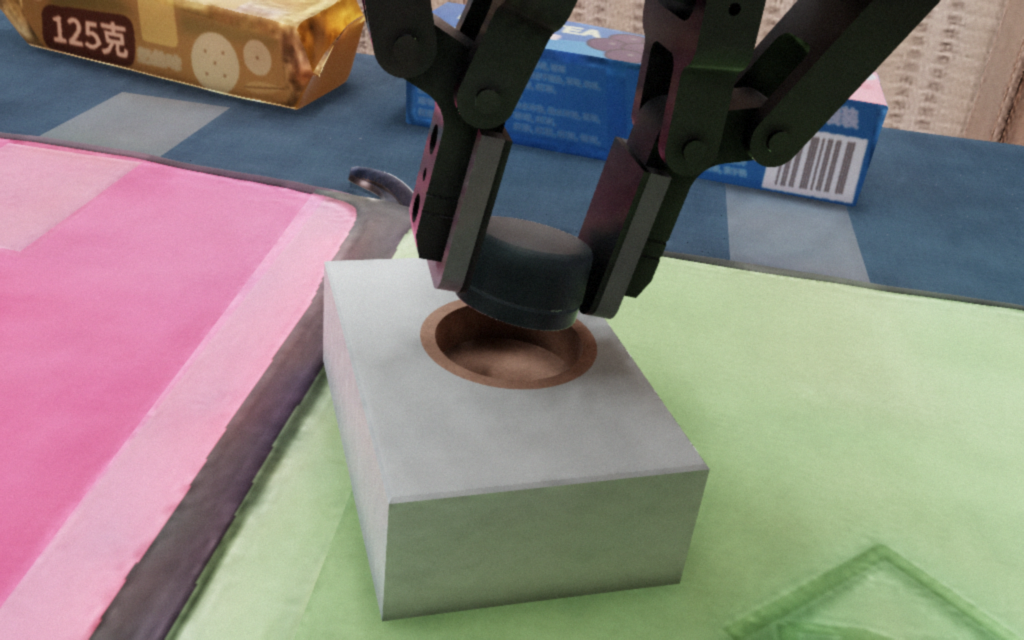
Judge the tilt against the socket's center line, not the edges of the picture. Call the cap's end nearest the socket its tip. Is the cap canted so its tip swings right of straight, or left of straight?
Left

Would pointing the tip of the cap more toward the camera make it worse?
Yes
